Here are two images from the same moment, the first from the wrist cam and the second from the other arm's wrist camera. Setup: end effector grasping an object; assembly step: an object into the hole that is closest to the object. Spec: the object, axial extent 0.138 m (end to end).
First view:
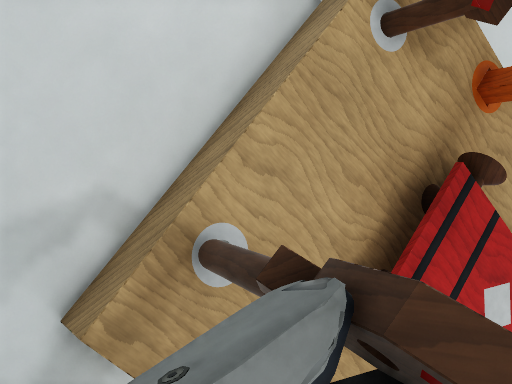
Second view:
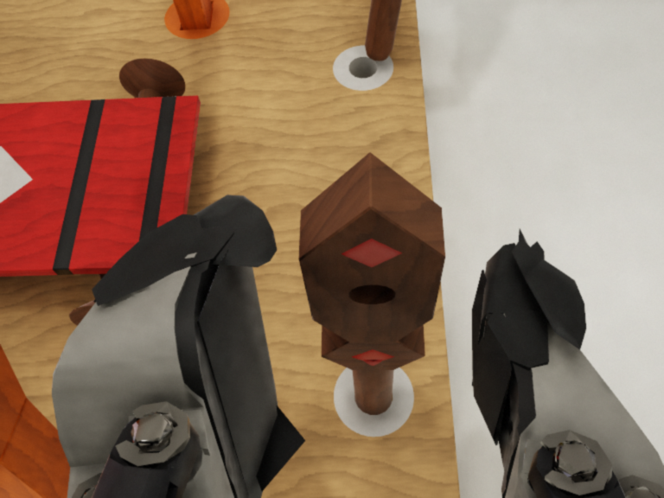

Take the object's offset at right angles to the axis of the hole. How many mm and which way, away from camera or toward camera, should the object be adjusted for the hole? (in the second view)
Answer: 3 mm toward the camera.

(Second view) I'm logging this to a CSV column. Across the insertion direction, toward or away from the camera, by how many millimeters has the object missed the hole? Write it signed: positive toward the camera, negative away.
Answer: -3

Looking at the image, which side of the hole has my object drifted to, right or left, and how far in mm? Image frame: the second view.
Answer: Right, 6 mm

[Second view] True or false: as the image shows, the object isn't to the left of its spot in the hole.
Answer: True

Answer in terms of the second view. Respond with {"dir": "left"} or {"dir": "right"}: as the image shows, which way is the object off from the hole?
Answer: {"dir": "right"}

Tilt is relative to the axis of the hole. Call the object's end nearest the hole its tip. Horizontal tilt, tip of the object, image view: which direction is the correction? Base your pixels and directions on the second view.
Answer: Right

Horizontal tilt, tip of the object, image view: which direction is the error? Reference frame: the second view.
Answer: Left

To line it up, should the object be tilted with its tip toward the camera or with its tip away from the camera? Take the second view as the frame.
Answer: Tilt it 7° with its tip away from the camera.
